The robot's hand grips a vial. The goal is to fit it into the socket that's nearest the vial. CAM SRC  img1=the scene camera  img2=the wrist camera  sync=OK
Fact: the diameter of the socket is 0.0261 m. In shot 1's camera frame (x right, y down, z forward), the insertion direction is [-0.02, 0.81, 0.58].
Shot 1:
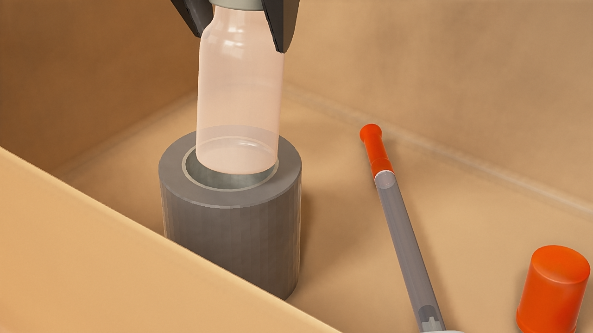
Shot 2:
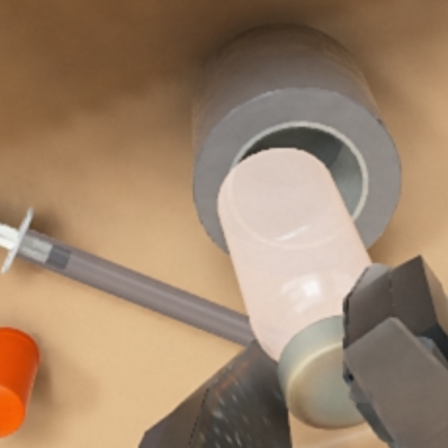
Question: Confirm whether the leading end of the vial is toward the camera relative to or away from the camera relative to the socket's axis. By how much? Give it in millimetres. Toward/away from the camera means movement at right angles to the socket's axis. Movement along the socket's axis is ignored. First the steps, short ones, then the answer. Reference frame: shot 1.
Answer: Shot 1: leading end at (236, 160), socket at (230, 162)
Shot 2: leading end at (273, 193), socket at (297, 187)
Let g be the gap along the axis, d the offset away from shot 1's camera, and s the offset to the right in shot 1
s ≈ 1.7 mm
In shot 1 it looks 0.5 mm out along the axis: 0.82 g + 0.58 d = 0.5
In shot 2 it looks -4.8 mm across the axis (right is positive): 0.76 d - 0.65 s = -4.8
Solving: g = 4.0 mm, d = -4.9 mm
Final answer: Toward, 4.9 mm
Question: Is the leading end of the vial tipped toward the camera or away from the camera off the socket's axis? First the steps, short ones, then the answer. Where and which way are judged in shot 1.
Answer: If it were straight, the vial would be seen about 55° from end-on
It's seen about 67° from end-on
Its tail end leans 67 - 55 = 12° away from the camera, so its leading end points toward the camera
Final answer: Toward
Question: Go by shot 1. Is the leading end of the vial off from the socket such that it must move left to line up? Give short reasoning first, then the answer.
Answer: Leading end at (236, 160), socket at (230, 162)
Gap along the axis ≈ 4.0 mm
Pushed straight in, it lands at (236, 171)
Its miss has a component of 5.9 px right
Scale that way ≈ 3.45 px/mm
Offset = 5.9 / 3.45 = 1.7 mm
Final answer: Yes
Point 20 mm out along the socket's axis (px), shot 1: (228, 103)
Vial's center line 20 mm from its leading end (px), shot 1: (240, 93)
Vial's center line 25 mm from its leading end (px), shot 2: (305, 276)
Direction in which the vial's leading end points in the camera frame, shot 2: [-0.18, -0.57, 0.80]
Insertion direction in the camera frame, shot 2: [-0.03, -0.43, 0.90]
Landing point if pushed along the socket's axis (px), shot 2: (272, 184)
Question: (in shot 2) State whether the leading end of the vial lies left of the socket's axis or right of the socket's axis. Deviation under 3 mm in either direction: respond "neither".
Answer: Left
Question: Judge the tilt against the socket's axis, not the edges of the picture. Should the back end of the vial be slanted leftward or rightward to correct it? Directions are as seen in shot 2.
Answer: It should be slanted leftward.
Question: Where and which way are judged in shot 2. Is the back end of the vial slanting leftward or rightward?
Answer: It slants rightward.
